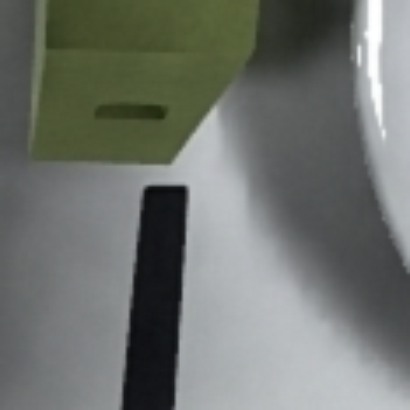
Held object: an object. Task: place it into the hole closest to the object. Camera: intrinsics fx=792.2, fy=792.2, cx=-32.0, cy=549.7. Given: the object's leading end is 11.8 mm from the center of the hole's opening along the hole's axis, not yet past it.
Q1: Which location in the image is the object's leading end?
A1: (166, 185)

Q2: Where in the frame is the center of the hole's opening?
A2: (131, 111)

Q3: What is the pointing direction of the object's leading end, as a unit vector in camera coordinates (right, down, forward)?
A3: [0.04, -0.98, -0.19]

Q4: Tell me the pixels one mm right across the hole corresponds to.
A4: 5.6

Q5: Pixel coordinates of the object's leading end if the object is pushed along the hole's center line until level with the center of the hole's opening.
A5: (171, 117)

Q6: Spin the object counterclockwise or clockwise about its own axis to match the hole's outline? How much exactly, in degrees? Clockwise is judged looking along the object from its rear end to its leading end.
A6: Unclear from this view: probably between 24° clockwise and 9° counterclockwise. I'd look again from closer, or from another side.

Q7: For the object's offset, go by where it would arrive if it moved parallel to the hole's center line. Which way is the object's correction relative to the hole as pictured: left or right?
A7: Left

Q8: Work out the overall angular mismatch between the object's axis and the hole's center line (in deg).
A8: 1°
